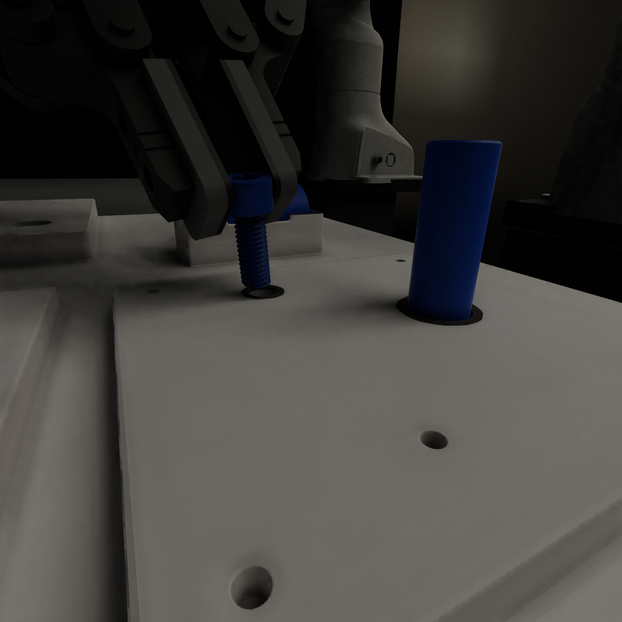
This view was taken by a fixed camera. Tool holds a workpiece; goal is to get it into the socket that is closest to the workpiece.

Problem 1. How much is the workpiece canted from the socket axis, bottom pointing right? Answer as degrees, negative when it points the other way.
+3
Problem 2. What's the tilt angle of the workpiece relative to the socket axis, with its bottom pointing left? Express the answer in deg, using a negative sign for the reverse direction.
-3
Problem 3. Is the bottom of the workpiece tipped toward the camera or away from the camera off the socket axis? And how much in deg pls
away, 9°
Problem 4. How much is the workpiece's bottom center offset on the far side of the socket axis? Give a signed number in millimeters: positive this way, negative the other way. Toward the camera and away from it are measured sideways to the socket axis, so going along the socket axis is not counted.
-3
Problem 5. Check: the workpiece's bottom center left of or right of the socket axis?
left
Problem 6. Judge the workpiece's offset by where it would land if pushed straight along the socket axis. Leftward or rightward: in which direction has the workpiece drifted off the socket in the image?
Leftward
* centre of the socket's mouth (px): x=263, y=291
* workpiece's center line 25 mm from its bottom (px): x=246, y=191
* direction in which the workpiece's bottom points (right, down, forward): [0.02, 0.86, 0.52]
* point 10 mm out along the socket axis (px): x=262, y=257
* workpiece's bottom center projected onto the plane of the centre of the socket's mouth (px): x=256, y=294
